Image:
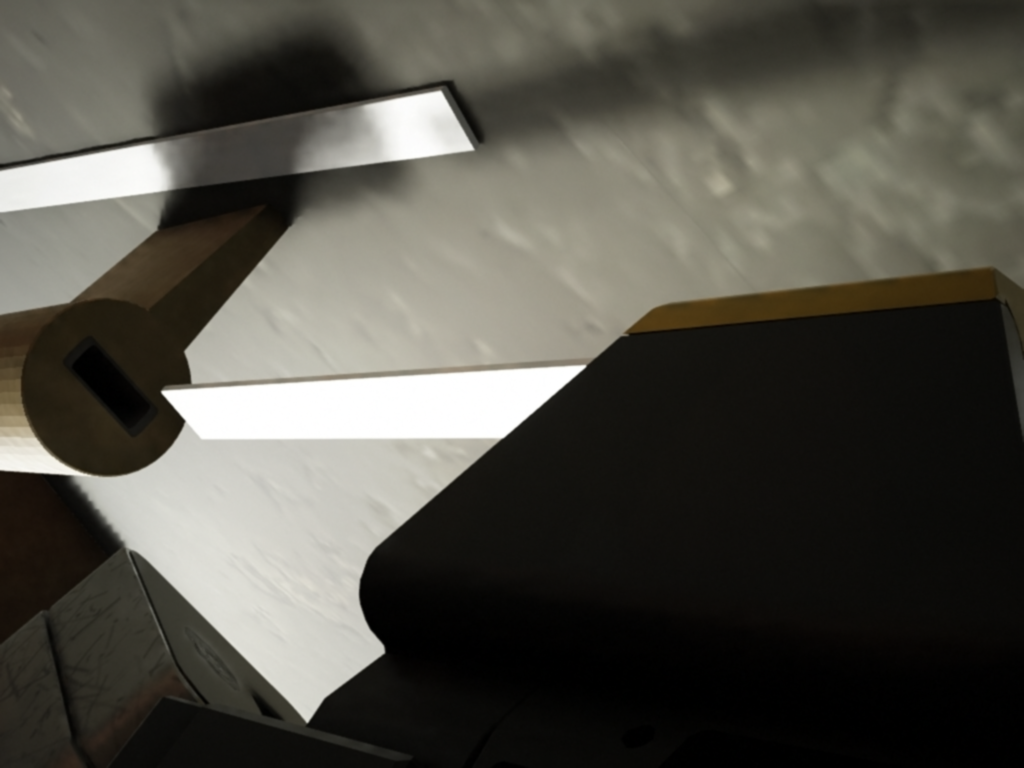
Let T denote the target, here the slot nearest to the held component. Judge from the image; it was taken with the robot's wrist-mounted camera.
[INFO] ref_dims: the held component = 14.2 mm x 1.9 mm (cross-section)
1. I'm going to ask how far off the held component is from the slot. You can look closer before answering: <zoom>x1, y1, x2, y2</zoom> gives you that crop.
<zoom>0, 260, 310, 570</zoom>
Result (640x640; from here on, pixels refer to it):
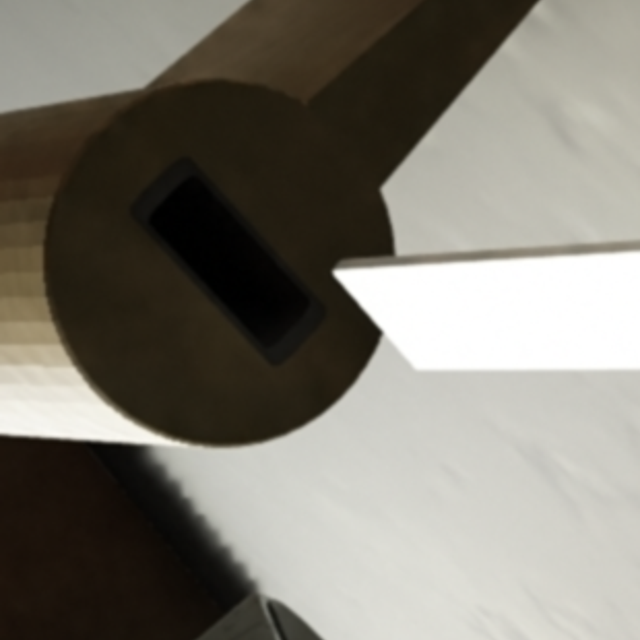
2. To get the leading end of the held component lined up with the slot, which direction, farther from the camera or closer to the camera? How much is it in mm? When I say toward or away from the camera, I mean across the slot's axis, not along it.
5.9 mm closer
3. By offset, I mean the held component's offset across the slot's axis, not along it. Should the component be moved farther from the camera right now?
No
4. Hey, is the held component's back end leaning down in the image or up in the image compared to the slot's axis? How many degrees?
0°
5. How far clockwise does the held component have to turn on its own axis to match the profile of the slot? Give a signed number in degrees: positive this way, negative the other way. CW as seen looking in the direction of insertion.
-1
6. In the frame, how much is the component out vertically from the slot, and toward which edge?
6.0 mm, toward the bottom edge
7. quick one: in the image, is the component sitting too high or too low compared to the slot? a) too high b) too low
b
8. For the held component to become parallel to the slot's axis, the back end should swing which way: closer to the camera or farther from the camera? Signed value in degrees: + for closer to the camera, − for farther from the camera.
1
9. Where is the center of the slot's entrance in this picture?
(231, 262)
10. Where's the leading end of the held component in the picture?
(381, 314)
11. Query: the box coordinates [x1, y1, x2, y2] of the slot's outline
[144, 171, 313, 352]
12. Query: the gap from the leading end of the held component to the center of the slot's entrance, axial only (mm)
21.0
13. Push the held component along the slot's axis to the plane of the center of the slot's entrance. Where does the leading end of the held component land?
(285, 316)
